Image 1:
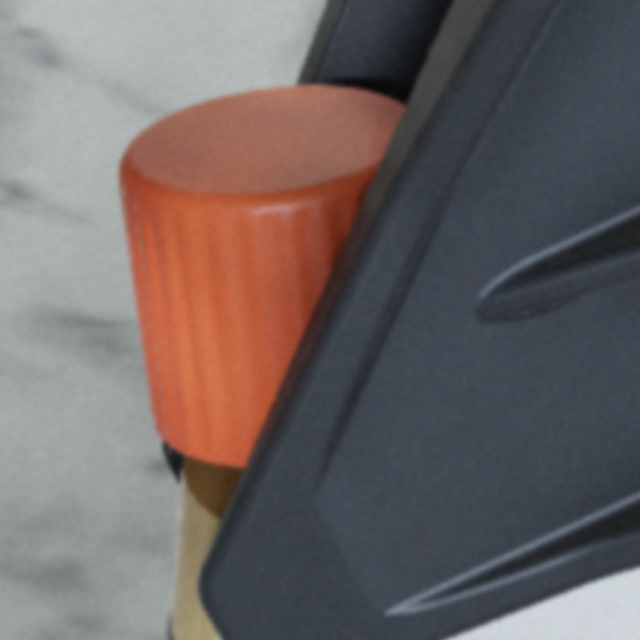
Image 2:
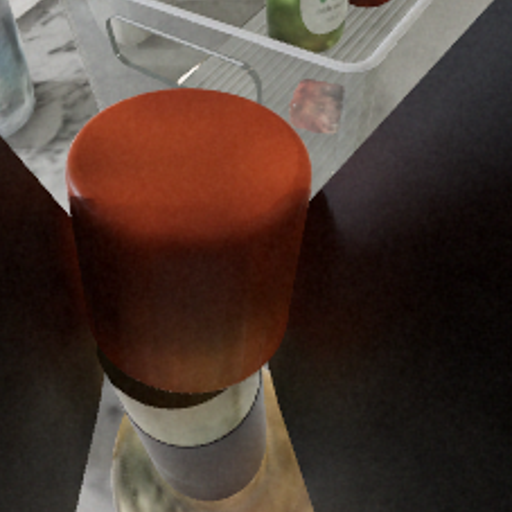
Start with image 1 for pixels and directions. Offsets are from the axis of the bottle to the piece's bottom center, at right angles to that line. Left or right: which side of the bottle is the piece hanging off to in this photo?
left

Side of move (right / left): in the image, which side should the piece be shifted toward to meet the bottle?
Right

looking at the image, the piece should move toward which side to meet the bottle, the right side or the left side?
the right side

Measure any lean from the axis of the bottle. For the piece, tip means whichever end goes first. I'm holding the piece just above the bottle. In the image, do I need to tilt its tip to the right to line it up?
No

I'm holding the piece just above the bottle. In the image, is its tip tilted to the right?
Yes

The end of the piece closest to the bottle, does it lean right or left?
It leans right.

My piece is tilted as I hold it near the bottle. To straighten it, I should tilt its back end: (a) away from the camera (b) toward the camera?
b

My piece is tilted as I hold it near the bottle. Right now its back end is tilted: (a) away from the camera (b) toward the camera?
a

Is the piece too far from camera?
Yes

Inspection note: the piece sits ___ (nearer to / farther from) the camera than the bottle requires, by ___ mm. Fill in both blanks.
Farther from, 2 mm

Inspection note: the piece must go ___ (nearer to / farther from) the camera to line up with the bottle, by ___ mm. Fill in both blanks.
Nearer to, 2 mm
